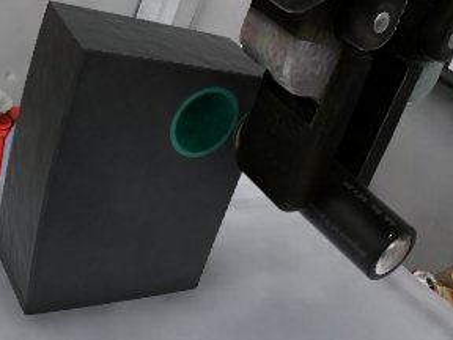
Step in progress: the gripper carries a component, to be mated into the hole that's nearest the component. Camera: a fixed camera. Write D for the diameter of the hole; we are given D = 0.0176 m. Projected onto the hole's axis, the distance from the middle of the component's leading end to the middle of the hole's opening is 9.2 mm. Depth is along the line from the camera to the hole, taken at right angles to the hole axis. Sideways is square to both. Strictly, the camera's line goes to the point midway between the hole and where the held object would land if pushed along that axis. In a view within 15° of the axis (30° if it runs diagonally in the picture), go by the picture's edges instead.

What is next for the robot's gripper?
Move the component 7.7 mm down in the image and 4.0 mm towards the camera. Then slide it straight in.
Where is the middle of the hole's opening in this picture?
[205, 123]
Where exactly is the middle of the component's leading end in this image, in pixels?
[253, 126]
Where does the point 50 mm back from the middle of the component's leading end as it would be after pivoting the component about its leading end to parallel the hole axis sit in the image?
[394, 250]
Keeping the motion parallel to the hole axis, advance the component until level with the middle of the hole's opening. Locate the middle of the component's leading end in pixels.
[233, 108]
